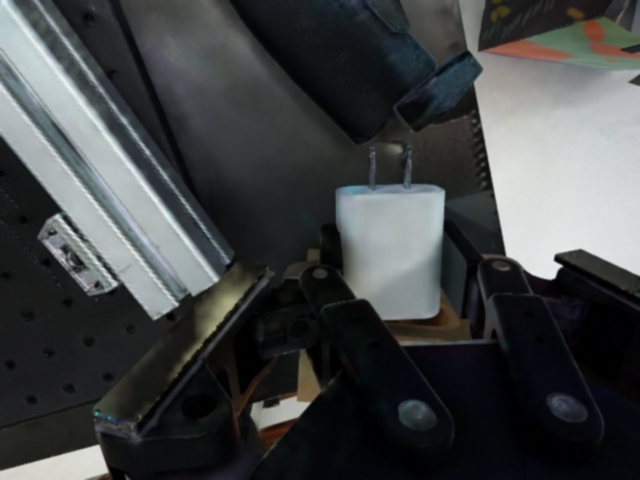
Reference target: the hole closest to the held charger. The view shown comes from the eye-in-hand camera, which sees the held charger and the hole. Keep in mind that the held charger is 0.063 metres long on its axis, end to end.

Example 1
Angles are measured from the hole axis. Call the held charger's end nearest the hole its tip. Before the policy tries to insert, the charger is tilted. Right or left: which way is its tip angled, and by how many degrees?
Right, 7.9 degrees

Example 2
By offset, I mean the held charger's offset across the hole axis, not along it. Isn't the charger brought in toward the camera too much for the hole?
Yes

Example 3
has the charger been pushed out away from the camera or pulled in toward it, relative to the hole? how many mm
pulled in toward the camera, 10.5 mm

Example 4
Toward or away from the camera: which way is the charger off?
Toward the camera

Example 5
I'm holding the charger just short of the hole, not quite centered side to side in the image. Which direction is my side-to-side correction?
Rightward.

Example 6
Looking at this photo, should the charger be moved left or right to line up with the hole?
It should be moved right.

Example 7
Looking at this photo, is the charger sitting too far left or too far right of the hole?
It's sitting too far left.
